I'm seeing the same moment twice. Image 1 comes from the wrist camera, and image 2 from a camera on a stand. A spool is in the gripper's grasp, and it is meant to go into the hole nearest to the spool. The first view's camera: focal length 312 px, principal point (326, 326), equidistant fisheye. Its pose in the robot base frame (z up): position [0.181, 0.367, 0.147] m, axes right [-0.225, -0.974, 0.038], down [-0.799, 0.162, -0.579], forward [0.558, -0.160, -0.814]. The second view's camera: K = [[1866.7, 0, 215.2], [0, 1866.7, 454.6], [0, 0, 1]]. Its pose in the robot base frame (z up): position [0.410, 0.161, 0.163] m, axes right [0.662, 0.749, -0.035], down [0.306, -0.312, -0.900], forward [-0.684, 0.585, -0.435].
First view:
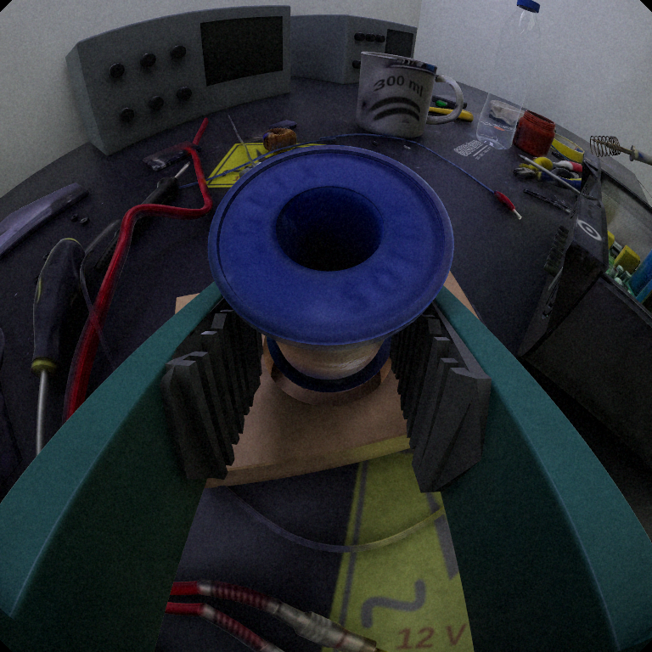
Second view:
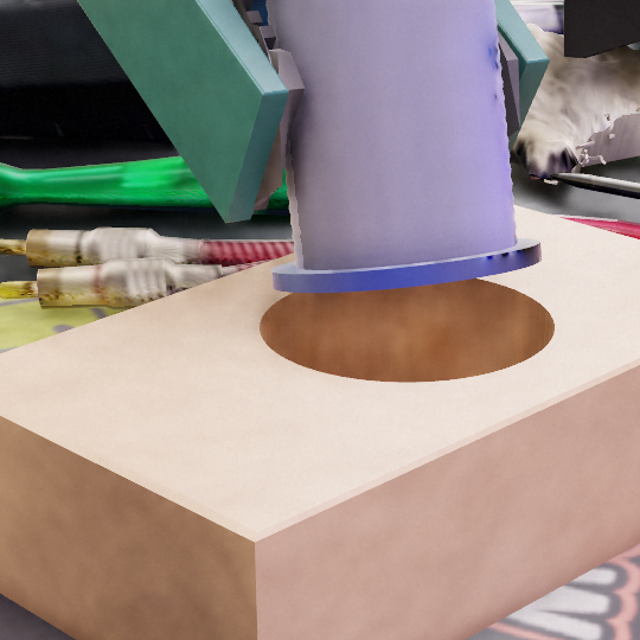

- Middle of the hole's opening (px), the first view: (328, 344)
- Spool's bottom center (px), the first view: (330, 330)
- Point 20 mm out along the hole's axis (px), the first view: (331, 306)
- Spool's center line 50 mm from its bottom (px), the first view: (329, 230)
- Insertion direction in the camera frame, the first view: [-0.04, 0.58, 0.81]
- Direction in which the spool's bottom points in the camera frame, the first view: [0.02, 0.34, 0.94]
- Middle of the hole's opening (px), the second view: (405, 323)
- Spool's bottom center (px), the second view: (405, 272)
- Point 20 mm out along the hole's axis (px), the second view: (406, 193)
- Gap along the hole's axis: 8.1 mm
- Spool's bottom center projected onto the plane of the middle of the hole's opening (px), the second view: (405, 323)
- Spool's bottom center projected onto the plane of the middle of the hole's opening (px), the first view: (329, 344)
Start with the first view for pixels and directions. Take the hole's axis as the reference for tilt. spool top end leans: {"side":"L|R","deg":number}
{"side":"L","deg":2}
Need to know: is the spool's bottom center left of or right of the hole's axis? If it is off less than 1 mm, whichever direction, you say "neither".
neither
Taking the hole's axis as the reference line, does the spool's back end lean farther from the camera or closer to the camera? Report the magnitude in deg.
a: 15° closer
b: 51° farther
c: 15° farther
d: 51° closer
a
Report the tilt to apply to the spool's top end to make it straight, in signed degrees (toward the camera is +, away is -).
-15°
